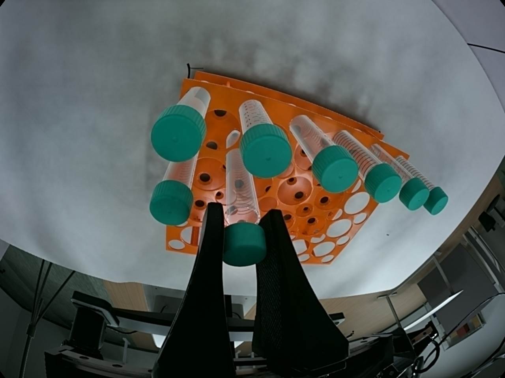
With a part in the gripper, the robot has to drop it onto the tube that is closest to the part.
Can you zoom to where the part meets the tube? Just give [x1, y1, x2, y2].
[190, 180, 290, 280]
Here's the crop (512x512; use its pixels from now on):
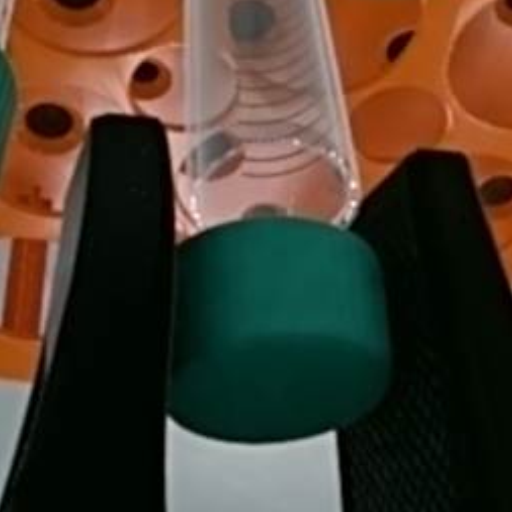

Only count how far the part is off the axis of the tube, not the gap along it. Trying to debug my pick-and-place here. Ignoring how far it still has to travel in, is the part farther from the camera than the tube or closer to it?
Farther

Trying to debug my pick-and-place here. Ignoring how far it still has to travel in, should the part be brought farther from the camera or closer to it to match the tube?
Closer

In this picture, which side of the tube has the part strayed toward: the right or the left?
It has strayed toward the left.

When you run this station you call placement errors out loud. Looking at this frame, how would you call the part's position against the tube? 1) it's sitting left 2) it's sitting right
1

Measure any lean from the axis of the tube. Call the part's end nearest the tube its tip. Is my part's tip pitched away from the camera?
No.

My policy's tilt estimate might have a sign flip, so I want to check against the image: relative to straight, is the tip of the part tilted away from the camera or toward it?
The tip is tilted toward the camera.

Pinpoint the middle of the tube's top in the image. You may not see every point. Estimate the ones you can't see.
(274, 201)

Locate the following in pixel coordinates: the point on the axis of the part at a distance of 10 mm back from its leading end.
(275, 382)

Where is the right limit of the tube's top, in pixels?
(361, 193)

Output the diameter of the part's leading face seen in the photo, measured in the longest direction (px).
237

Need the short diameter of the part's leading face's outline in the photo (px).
134

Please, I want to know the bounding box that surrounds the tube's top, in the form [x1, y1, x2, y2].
[187, 136, 360, 259]

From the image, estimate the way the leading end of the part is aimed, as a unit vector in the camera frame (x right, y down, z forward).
[-0.13, -0.67, 0.73]

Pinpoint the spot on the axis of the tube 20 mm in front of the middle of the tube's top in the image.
(292, 371)

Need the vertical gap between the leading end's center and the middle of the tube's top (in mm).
9.1

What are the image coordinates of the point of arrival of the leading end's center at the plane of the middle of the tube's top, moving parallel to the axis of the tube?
(256, 215)
